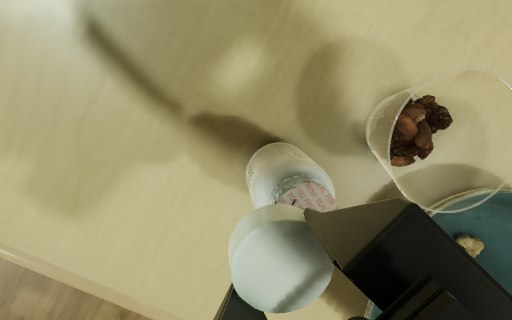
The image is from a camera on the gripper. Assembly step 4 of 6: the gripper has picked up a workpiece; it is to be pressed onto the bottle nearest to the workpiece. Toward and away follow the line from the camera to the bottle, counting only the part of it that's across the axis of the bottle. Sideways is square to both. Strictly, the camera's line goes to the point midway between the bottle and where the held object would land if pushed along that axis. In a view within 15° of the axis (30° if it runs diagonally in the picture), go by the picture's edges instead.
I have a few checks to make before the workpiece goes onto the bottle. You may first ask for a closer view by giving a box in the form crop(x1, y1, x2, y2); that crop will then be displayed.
crop(120, 60, 380, 320)
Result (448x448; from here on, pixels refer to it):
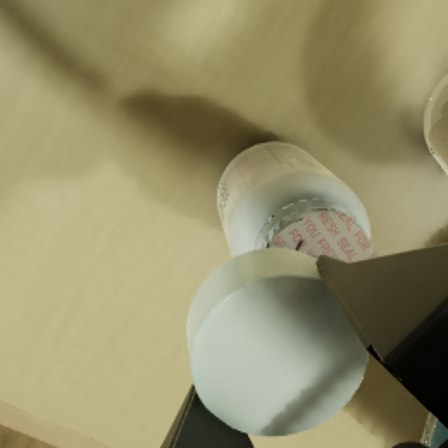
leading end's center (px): (269, 324)
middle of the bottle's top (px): (322, 270)
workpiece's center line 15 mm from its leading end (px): (280, 355)
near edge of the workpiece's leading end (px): (233, 257)
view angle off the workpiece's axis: 31°
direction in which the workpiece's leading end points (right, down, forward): [-0.12, -0.24, 0.96]
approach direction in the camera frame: [-0.11, -0.23, 0.97]
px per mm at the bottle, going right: 3.2
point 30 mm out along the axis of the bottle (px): (353, 316)
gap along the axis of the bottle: 22.7 mm
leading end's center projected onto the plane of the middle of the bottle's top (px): (256, 288)
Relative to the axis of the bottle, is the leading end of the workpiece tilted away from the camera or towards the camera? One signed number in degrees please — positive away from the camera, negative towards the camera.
-1
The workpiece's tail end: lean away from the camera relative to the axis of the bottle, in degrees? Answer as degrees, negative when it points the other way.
1
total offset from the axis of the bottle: 21.3 mm
